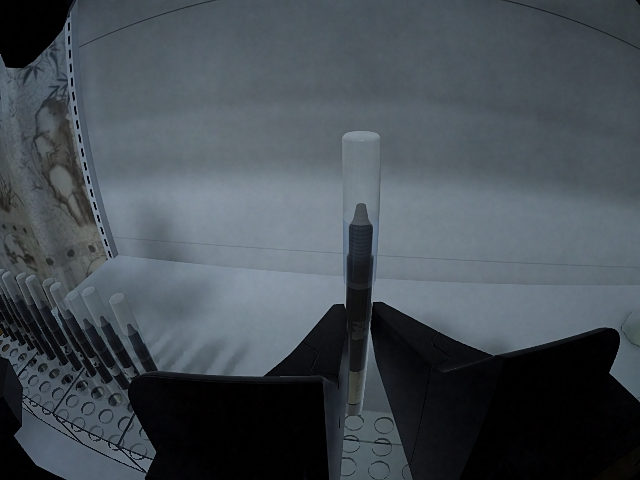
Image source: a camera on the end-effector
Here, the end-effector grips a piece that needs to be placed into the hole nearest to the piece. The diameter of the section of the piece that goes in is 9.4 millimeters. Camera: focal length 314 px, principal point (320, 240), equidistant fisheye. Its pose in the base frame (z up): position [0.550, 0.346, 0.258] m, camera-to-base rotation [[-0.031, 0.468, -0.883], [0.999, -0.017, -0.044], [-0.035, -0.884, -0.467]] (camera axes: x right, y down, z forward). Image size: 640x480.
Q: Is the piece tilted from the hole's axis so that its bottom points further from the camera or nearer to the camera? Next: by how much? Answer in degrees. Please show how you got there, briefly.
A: Bottom at (352, 409)
50 mm back along its center line: (356, 350)
If it were straight, that would be at (357, 344)
The difference has a component of 6.0 px nearer to the camera
At about 1.84 px/mm, that's 6.0 / 1.84 = 3.3 mm
Its upper end leans asin(3.3 / 50) = 4° that way, so its bottom points further from the camera
Answer: 4° further
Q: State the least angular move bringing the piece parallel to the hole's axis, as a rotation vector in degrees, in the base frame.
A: [-1, -4, 0]
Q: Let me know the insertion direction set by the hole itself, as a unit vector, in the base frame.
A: [0.00, 0.00, -1.00]
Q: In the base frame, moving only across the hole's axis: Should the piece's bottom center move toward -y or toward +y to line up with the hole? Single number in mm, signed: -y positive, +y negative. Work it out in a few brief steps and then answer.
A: Move to the right ≈ 0.2 mm, along [0.10, 0.99, 0.00]
Move further from the camera ≈ -4.1 mm, along [-0.99, 0.10, 0.00]
y: 0.2 × 0.99 + -4.1 × 0.1 = -0.2 mm
Answer: 0.2
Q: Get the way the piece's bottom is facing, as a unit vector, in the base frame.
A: [-0.06, 0.01, -1.00]
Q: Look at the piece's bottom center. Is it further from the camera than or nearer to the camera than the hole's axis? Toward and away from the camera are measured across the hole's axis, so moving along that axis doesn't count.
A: Further
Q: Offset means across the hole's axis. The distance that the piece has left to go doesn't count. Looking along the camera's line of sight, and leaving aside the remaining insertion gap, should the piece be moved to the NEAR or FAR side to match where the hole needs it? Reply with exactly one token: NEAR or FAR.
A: NEAR
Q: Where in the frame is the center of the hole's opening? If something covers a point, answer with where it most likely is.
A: (349, 443)
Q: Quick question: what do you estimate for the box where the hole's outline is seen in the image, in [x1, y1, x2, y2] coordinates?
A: [340, 434, 359, 451]
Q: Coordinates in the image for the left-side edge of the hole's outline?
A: (339, 442)
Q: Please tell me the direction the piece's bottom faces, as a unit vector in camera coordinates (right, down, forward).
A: [0.05, 0.85, 0.52]
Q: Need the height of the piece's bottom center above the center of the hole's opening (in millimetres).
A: 34.2
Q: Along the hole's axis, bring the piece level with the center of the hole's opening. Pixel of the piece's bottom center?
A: (350, 437)
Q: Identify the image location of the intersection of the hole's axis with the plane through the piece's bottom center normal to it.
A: (352, 415)
